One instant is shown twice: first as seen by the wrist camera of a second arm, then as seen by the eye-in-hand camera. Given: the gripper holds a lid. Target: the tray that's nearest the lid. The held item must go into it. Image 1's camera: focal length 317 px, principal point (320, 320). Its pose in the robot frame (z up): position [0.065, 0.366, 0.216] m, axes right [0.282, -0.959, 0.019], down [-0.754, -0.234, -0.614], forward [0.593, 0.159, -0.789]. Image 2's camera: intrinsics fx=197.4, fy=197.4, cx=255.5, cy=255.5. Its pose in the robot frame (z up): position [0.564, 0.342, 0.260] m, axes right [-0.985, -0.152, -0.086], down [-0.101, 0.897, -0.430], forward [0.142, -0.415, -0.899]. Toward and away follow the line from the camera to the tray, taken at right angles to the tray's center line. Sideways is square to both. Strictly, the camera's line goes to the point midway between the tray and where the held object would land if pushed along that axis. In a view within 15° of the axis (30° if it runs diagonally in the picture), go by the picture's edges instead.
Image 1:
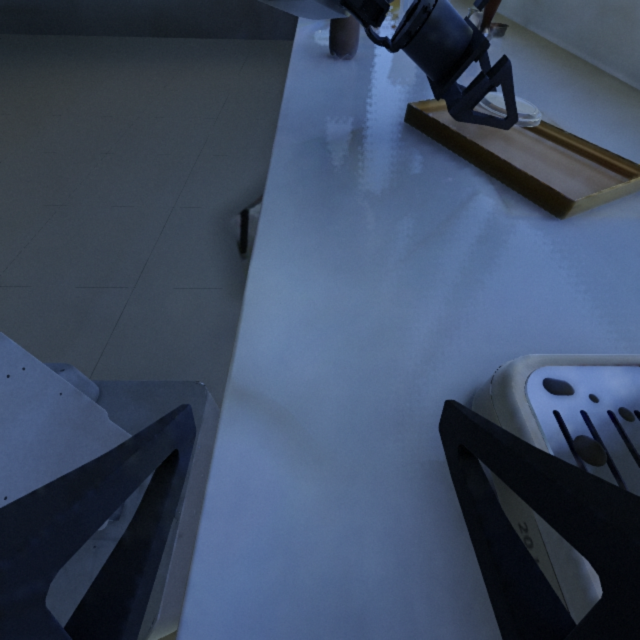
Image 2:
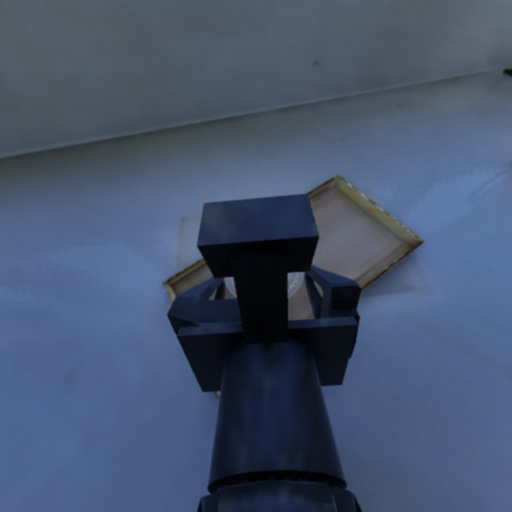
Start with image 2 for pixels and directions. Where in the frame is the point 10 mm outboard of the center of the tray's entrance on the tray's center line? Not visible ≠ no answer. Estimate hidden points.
(293, 258)
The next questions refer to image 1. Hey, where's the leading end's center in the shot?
(505, 111)
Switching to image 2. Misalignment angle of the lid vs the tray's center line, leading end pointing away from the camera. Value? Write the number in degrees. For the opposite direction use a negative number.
-6
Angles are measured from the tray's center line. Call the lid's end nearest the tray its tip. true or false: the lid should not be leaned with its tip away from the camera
false
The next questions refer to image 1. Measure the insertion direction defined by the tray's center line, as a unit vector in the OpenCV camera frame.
[-0.02, 0.61, 0.79]
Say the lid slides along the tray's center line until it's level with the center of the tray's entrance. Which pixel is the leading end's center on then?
(501, 123)
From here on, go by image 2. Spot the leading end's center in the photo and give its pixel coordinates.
(263, 267)
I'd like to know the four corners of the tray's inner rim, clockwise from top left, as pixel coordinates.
(165, 283), (337, 175), (422, 240), (220, 398)
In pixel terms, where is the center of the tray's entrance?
(292, 262)
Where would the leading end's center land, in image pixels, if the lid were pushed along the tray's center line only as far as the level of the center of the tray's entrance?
(263, 271)
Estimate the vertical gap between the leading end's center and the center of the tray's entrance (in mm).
13.4 mm
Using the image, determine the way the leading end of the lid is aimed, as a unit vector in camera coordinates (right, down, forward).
[0.09, 0.53, 0.84]
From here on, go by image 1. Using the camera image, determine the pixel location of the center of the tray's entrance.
(514, 134)
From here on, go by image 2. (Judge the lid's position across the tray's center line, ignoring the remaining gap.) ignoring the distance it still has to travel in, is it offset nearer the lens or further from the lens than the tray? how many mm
nearer the lens, 13.1 mm
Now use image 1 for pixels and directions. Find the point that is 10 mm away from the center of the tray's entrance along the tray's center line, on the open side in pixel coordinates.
(519, 125)
